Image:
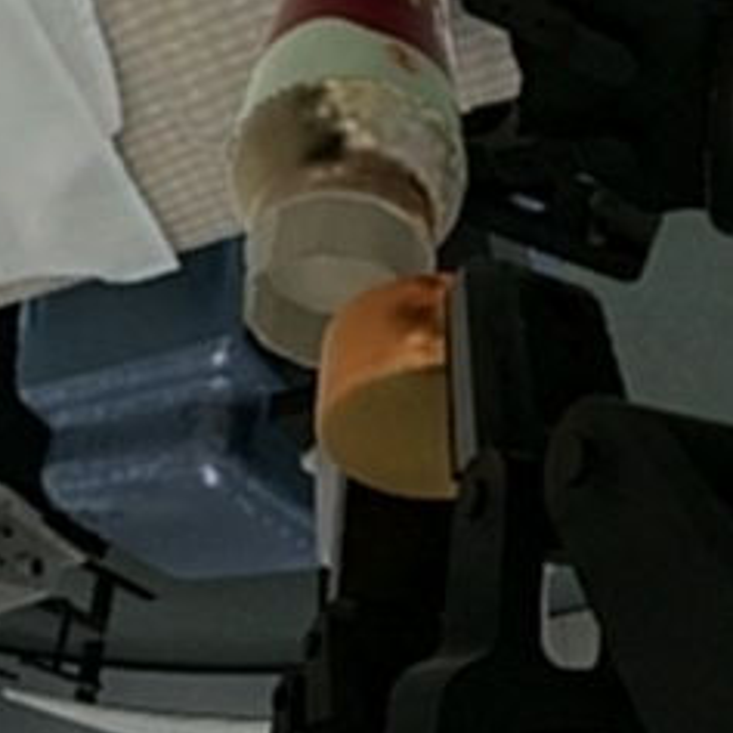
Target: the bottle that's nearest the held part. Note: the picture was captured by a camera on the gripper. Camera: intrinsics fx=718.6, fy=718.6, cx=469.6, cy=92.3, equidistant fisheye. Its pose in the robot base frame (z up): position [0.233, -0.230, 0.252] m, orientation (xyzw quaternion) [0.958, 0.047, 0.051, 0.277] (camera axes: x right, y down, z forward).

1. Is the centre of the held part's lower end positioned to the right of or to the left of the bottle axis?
Right
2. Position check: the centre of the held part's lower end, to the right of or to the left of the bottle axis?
Right
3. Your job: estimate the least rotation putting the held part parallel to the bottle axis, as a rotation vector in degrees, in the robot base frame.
[5, 1, 0]
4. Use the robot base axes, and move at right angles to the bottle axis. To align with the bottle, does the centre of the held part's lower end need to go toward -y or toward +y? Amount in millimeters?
+y, 1 mm
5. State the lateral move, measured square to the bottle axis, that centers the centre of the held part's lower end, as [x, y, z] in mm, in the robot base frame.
[-18.4, 1.0, 0.0]
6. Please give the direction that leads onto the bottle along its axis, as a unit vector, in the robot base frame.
[0.00, 0.00, -1.00]
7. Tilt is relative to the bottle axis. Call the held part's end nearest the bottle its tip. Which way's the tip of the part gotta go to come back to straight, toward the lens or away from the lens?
Toward
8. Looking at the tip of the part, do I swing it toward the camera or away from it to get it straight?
Toward
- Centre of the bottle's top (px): (336,316)
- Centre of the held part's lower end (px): (438,356)
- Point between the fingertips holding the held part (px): (453,395)
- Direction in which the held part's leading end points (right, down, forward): [-0.06, -0.46, 0.89]
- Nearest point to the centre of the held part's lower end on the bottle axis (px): (333,349)
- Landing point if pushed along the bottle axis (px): (436,324)
